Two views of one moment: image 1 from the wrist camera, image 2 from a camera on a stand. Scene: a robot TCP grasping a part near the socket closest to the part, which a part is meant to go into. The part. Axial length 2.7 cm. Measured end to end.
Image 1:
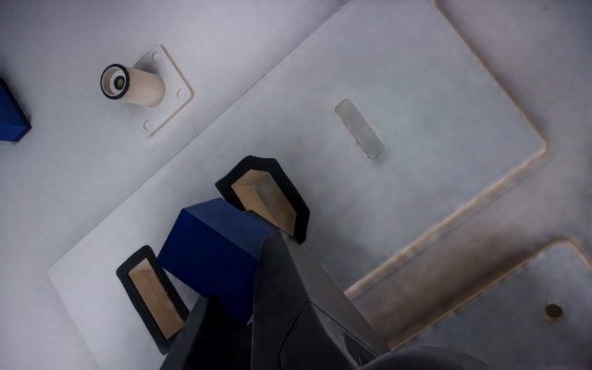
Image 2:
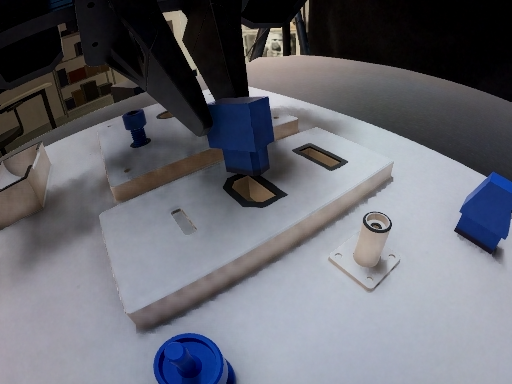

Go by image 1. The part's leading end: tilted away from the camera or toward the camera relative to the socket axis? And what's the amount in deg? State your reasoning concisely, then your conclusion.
Leading end at (266, 240)
20 mm back along its center line: (228, 259)
If it were straight, that would be at (221, 247)
The difference has a component of 5.9 px toward the camera
At about 4.63 px/mm, that's 5.9 / 4.63 = 1.3 mm
Its rear end leans asin(1.3 / 20) = 4° that way, so its leading end points away from the camera
Answer: Away, 4 degrees

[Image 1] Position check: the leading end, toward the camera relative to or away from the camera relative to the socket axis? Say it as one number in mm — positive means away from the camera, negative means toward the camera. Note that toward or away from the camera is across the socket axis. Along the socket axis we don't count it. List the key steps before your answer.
Image 1: leading end at (266, 240), socket at (266, 205)
Image 2: leading end at (245, 169), socket at (250, 188)
Let g be the gap along the axis, d the offset away from image 1's camera, and s the offset downward in image 1
s ≈ 7.6 mm
In image 1 it looks 0.2 mm out along the axis: 0.43 g + 0.9 d - 0.05 s = 0.2
In image 2 it looks 7.2 mm out along the axis: 0.82 g + 0.01 d + 0.57 s = 7.2
Solving: g = 3.5 mm, d = -1.0 mm
Answer: -1.0

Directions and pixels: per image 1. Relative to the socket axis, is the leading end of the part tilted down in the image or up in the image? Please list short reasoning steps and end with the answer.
Leading end at (266, 240)
20 mm back along its center line: (228, 259)
If it were straight, that would be at (221, 247)
The difference has a component of 13.0 px down in the image
At about 5.3 px/mm, that's 13.0 / 5.3 = 2.5 mm
Its rear end leans asin(2.5 / 20) = 7° that way, so its leading end points up in the image
Answer: Up

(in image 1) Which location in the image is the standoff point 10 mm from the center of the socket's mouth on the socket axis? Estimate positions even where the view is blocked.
(245, 206)

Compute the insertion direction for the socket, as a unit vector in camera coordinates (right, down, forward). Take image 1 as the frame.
[0.39, 0.01, 0.92]

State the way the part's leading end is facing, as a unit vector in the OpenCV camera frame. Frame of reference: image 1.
[0.32, -0.10, 0.94]

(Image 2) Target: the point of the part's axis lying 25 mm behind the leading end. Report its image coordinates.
(234, 104)

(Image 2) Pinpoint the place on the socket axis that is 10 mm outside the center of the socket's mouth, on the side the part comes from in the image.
(248, 164)

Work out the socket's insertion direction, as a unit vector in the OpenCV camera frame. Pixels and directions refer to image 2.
[0.07, 0.81, 0.59]

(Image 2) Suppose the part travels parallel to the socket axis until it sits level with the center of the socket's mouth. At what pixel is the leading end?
(246, 177)

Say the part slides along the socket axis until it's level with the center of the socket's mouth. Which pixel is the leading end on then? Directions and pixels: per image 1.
(273, 239)

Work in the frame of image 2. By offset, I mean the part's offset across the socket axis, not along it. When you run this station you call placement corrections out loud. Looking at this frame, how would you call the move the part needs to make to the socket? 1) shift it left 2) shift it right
2

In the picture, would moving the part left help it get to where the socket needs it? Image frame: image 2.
No
